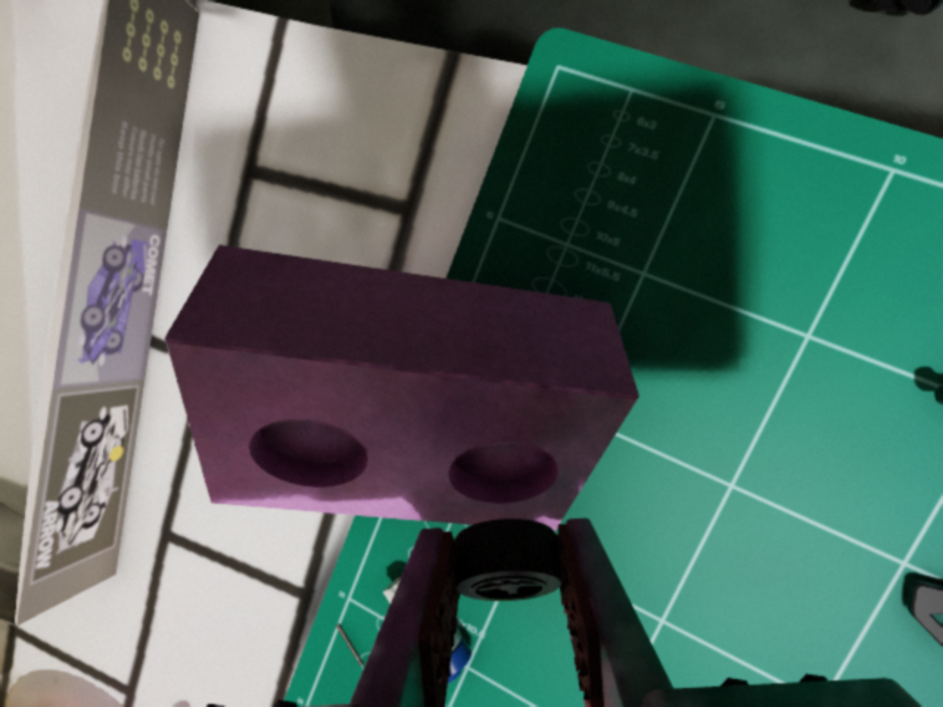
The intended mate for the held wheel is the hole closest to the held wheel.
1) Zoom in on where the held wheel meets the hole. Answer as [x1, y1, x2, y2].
[410, 370, 640, 600]
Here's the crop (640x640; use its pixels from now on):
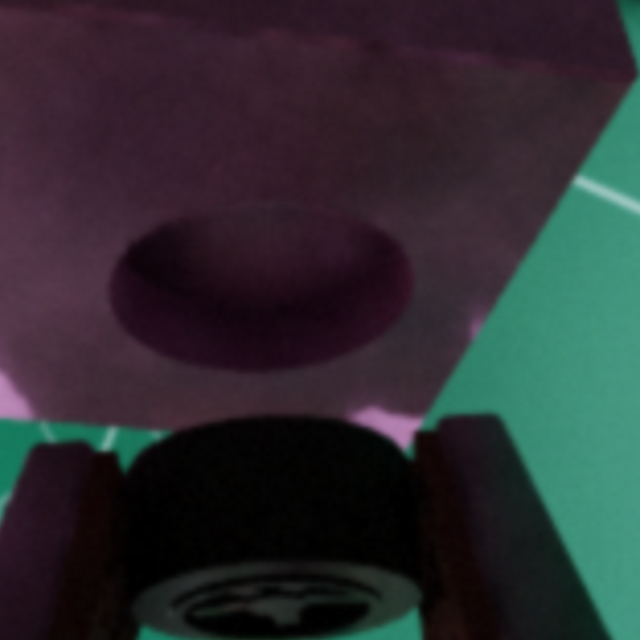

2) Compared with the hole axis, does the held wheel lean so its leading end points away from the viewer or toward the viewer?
toward

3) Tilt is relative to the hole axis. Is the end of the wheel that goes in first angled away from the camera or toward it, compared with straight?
toward

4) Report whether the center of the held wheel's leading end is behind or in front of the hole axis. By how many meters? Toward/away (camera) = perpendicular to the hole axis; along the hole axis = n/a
0.0069 m behind

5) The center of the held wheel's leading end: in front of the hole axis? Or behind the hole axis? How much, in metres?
0.0069 m behind

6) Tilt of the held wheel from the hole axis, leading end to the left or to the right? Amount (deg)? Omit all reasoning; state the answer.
0°

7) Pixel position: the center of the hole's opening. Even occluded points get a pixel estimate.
[260, 292]

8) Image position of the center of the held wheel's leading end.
[266, 468]

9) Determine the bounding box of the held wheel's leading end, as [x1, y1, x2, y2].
[121, 411, 410, 516]

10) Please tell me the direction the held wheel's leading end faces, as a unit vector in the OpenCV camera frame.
[-0.03, -0.78, 0.63]

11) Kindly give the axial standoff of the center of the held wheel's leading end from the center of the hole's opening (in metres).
0.0126
